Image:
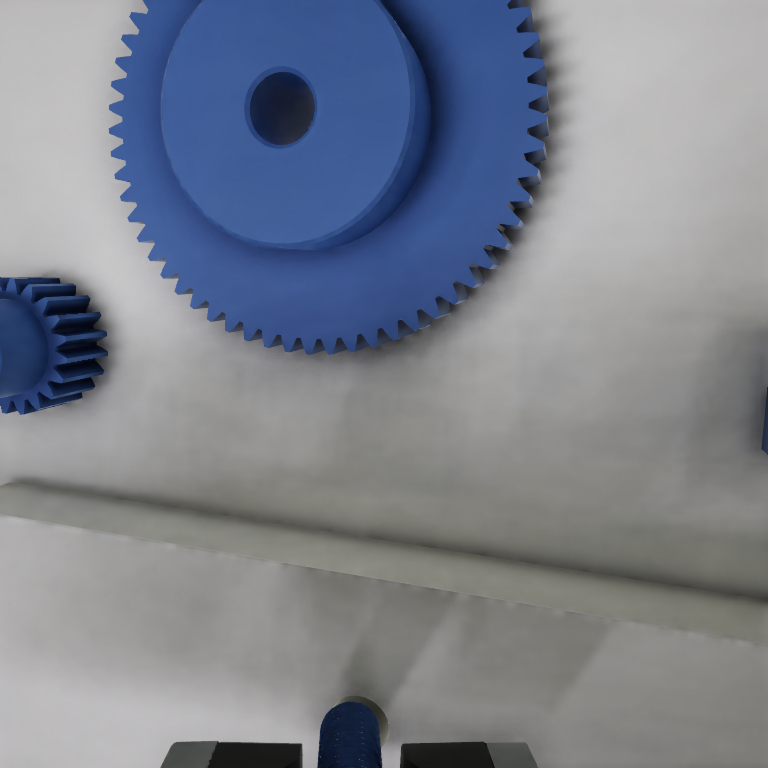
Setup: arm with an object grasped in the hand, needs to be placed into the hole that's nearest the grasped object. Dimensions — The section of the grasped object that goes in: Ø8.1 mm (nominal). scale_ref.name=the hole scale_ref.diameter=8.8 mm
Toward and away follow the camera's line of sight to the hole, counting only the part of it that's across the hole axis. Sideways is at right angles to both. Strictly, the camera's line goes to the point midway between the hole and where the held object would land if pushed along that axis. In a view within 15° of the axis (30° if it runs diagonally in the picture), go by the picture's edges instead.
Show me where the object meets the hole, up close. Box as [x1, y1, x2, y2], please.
[280, 578, 470, 768]
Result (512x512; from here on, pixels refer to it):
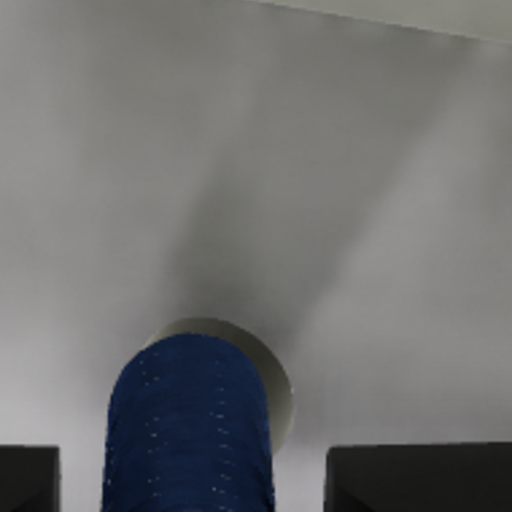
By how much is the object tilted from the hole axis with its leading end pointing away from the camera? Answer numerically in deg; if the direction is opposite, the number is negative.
13.7
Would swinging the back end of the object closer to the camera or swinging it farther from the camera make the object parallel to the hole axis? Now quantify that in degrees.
13.7 degrees farther
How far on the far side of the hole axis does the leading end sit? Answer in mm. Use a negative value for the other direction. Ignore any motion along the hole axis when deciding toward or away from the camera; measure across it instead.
-2.4
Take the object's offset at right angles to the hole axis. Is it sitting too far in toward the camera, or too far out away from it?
Too far in toward the camera
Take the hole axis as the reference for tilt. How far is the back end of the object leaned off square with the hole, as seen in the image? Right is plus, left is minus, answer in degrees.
13.3°
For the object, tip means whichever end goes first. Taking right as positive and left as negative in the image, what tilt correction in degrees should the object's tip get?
13.3°
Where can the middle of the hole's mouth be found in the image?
[212, 396]
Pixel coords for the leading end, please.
[187, 405]
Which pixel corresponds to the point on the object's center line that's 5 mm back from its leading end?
[188, 458]
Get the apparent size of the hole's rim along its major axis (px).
167
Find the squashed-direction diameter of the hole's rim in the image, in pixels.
138
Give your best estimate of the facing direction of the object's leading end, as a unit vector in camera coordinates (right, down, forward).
[-0.05, -0.03, 1.00]
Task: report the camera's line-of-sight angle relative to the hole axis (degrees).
38.4
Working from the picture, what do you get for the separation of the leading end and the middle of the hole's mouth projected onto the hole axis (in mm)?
4.6
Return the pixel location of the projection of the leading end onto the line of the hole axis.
[187, 450]
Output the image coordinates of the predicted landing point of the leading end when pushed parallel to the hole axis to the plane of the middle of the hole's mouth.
[213, 352]
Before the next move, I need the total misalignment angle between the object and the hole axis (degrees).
19.0
